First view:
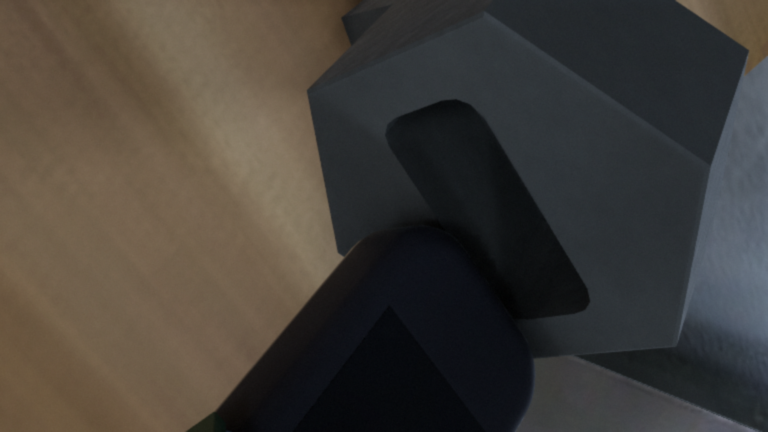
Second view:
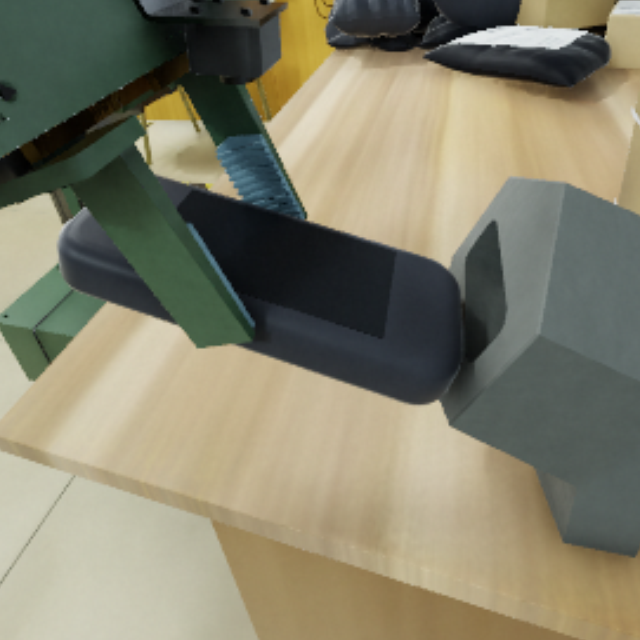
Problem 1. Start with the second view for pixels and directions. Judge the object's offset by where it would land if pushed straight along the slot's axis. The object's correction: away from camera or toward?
Away from the camera.

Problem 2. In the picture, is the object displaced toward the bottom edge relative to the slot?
Yes

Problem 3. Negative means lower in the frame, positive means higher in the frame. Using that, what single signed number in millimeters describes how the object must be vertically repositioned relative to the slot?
+23.2 mm

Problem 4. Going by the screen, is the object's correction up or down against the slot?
The correction is up on the screen.

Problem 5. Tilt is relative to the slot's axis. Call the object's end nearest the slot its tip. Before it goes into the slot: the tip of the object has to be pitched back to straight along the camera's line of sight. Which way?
Away from the lens

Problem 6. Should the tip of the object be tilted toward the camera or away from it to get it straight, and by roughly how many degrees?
Away from the camera, 5°

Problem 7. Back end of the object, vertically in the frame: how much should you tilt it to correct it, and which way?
8°, up

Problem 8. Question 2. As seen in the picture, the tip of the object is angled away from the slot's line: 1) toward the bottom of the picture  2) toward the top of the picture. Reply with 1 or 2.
2
